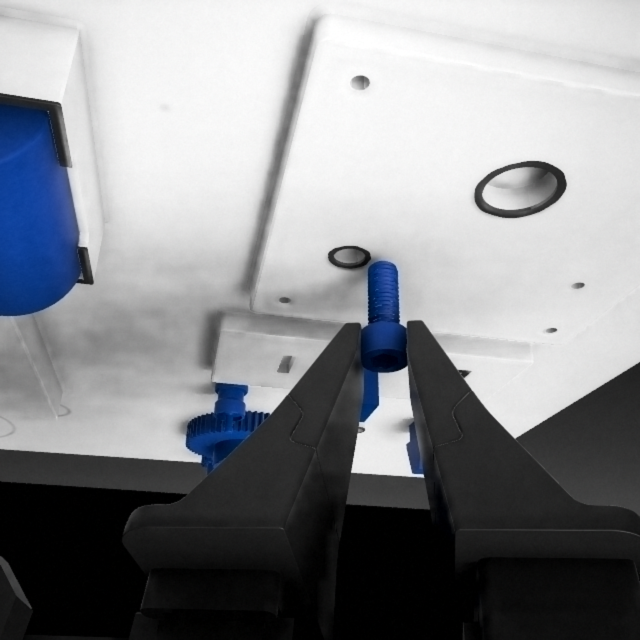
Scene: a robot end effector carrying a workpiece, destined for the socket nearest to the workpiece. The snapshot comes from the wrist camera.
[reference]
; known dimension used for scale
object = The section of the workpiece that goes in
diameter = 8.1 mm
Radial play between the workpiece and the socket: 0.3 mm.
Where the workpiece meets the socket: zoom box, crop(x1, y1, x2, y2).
crop(280, 180, 480, 380)
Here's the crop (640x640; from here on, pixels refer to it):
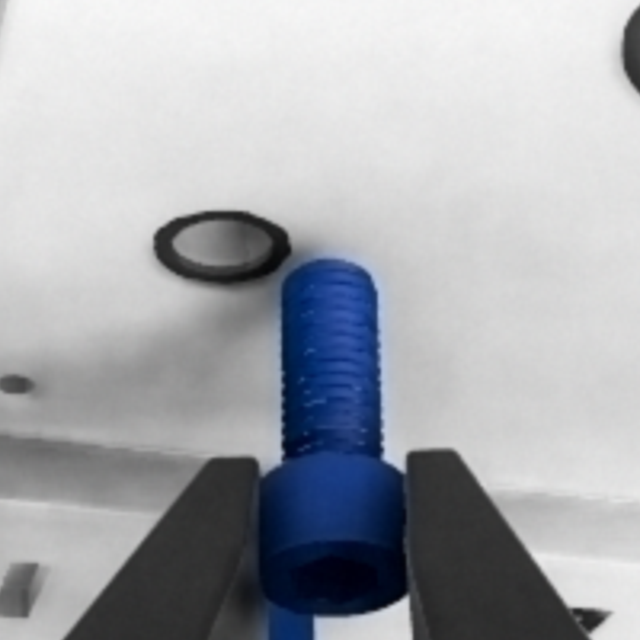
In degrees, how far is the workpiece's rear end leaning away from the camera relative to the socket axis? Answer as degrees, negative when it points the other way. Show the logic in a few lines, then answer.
Leading end at x=328, y=288
20 mm back along its center line: x=333, y=489
If it were straight, that would be at x=335, y=501
The difference has a component of 10.7 px toward the camera
At about 5.38 px/mm, that's 10.7 / 5.38 = 2.0 mm
Its rear end leans asin(2.0 / 20) = 6° that way, so its leading end points away from the camera
Final answer: -6
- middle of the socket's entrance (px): x=222, y=247
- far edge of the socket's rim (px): x=223, y=274
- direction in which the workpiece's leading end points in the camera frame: [0.03, -0.84, 0.54]
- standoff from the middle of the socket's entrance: 4.8 mm
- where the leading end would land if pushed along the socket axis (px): x=327, y=239
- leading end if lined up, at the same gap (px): x=222, y=295
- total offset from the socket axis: 9.1 mm
